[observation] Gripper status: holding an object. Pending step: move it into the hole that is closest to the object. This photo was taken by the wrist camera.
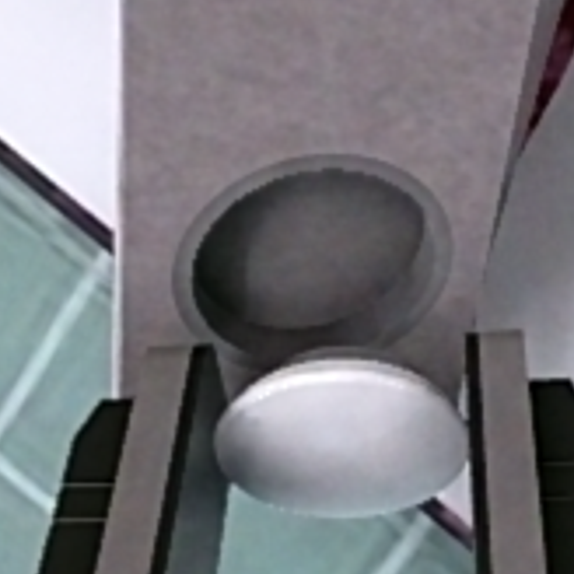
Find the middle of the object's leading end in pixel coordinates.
(346, 395)
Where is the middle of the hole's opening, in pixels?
(316, 269)
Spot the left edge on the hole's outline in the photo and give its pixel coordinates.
(194, 301)
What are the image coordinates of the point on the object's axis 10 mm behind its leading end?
(342, 470)
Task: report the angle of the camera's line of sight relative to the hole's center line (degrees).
41 deg
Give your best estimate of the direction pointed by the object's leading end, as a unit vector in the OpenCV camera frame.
[-0.05, -0.67, 0.74]
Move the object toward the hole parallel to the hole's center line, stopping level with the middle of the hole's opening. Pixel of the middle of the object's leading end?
(328, 320)
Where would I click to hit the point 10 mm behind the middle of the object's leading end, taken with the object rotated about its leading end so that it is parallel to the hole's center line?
(361, 459)
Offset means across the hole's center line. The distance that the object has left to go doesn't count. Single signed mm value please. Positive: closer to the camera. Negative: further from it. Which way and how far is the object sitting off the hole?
-9
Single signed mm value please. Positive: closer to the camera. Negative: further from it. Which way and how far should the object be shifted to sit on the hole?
9
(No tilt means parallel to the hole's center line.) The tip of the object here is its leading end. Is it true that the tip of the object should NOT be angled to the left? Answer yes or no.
no
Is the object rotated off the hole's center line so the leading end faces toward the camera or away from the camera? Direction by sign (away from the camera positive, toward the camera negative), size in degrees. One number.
-8
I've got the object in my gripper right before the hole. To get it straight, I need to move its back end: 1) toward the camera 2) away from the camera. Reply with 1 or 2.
1
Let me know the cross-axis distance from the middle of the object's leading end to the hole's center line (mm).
9 mm
